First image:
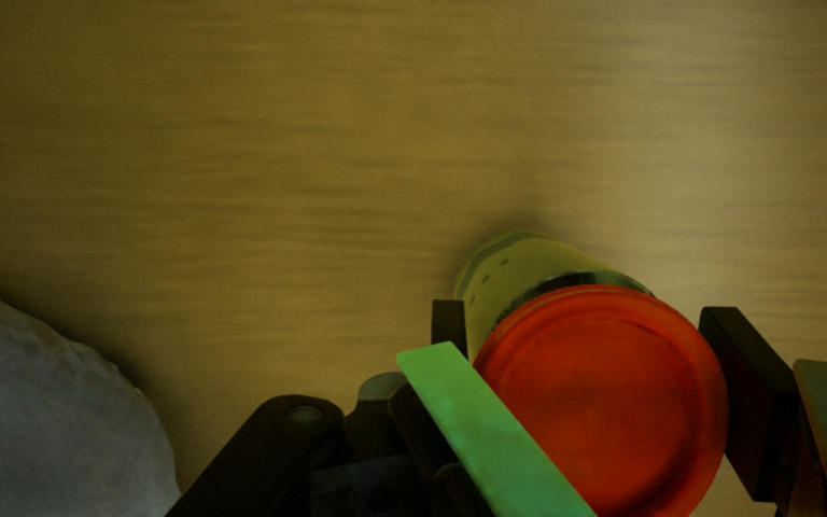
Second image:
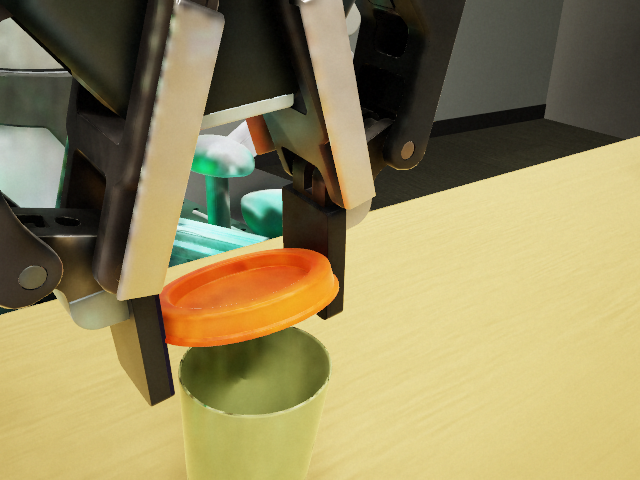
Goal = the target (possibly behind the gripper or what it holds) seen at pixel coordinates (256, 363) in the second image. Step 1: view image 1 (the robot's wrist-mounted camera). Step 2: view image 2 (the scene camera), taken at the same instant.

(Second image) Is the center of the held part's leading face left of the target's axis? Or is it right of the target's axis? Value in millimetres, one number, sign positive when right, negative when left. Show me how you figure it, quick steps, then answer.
Leading end at x=247, y=303, target at x=256, y=363
Gap along the axis ≈ 21.5 mm
Pushed straight on, it lands at x=249, y=369
Its miss has a component of 6.7 px left
Scale that way ≈ 3.51 px/mm
Offset = 6.7 / 3.51 = 1.9 mm
Final answer: -1.9
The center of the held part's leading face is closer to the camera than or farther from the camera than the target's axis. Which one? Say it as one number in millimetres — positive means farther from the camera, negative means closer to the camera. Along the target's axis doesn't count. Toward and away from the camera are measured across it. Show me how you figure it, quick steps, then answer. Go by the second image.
The second image: leading end at x=247, y=303, target at x=256, y=363
The first image: leading end at x=592, y=416, target at x=577, y=366
Let g be the gap along the axis, d the offset away from the second image's camera, and s the offset to the right in the second image
s ≈ -1.9 mm
In the second image it looks 15.9 mm out along the axis: 0.82 g + 0.58 d = 15.9
In the first image it looks -3.3 mm across the axis (right is positive): 0.92 d + 0.39 s = -3.3
Solving: g = 21.4 mm, d = -2.8 mm
Final answer: -2.8
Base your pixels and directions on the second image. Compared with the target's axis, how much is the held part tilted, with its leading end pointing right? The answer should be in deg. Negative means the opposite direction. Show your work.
Leading end at x=247, y=303
10 mm back along its center line: x=239, y=268
If it were straight, that would be at x=247, y=270
The difference has a component of 7.7 px left
At about 3.79 px/mm, that's 7.7 / 3.79 = 2.0 mm
Its rear end leans asin(2.0 / 10) = 12° that way, so its leading end points right
Final answer: 12
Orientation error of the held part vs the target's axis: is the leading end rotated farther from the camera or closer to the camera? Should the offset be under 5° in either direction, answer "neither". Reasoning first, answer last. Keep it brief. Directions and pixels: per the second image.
If it were straight, the held part would be seen about 60° from end-on
It's seen about 72° from end-on
Its rear end leans 72 - 60 = 12° farther from the camera, so its leading end points closer to the camera
Final answer: closer
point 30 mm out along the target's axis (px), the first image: x=622, y=430
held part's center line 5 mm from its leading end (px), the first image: x=598, y=421
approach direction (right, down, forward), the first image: [-0.07, -0.26, 0.96]
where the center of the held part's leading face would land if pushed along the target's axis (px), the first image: x=564, y=372
